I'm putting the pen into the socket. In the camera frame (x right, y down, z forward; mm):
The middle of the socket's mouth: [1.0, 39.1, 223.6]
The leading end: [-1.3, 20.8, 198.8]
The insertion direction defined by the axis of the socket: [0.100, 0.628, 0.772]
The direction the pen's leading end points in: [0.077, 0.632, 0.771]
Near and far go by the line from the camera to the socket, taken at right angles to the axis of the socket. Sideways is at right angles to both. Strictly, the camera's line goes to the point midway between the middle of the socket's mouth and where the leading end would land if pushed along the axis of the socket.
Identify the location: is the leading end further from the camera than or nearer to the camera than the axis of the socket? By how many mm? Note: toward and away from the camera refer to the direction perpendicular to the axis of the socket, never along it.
Nearer, 2 mm
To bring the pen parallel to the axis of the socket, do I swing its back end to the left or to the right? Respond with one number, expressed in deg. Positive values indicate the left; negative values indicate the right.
1
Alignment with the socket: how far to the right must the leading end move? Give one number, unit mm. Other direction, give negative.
0
